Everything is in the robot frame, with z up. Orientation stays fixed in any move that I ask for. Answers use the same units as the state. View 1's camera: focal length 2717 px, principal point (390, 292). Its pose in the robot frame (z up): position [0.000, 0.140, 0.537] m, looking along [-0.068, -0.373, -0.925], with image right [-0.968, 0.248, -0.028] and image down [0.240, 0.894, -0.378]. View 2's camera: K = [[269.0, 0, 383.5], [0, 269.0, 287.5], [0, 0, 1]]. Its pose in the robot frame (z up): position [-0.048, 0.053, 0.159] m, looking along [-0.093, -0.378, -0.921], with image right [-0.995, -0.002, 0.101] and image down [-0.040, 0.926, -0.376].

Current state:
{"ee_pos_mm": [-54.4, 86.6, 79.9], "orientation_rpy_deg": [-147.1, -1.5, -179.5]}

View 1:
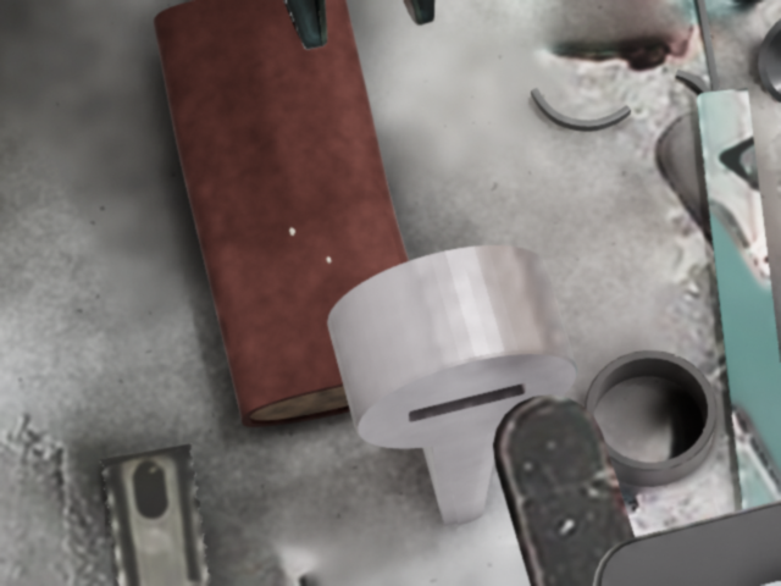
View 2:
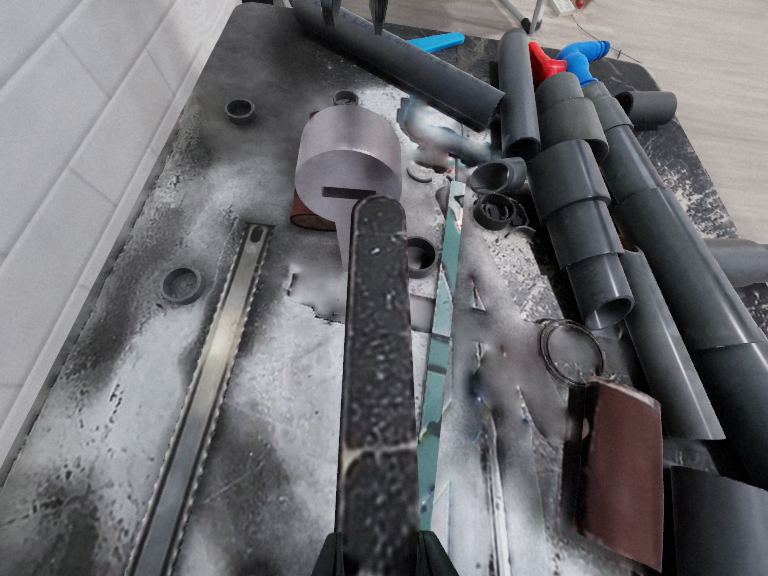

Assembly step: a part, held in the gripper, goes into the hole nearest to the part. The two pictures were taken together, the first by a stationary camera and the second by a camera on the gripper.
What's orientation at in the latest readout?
[-147.1, -1.5, -179.5]
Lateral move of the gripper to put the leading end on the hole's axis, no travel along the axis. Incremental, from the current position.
[11.3, 0.0, -4.2]
